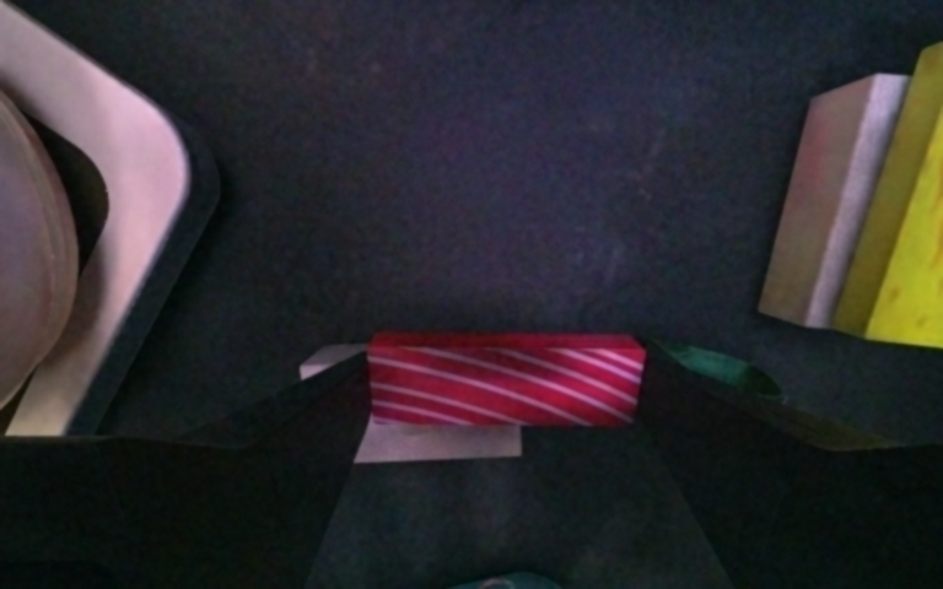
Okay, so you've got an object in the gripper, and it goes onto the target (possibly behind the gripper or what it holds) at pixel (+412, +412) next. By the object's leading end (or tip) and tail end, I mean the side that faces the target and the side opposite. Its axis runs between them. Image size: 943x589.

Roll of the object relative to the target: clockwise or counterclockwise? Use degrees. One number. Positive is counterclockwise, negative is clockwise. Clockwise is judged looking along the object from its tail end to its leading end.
-4.5

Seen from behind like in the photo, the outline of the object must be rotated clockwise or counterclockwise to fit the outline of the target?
counterclockwise

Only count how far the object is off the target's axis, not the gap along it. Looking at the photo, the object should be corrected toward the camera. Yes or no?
No

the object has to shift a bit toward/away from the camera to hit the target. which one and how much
away, 21.0 mm

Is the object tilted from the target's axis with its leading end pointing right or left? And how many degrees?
2.7° left

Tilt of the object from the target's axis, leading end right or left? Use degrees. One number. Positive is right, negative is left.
-2.7

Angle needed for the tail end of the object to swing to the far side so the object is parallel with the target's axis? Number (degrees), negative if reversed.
-6.2

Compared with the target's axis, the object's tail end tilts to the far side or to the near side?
far side

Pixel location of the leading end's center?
(502, 369)

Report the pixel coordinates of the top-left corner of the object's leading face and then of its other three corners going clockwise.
(375, 331), (631, 333), (619, 405), (380, 403)

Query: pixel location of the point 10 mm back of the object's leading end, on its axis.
(505, 388)

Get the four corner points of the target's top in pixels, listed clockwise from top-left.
(296, 364), (519, 353), (523, 458), (314, 467)

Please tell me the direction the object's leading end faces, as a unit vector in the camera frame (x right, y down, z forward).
[-0.01, -0.31, 0.95]

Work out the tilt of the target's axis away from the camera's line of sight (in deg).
31.3

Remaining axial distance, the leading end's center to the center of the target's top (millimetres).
4.2 mm

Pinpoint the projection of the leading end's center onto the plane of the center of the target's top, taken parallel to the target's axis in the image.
(501, 364)
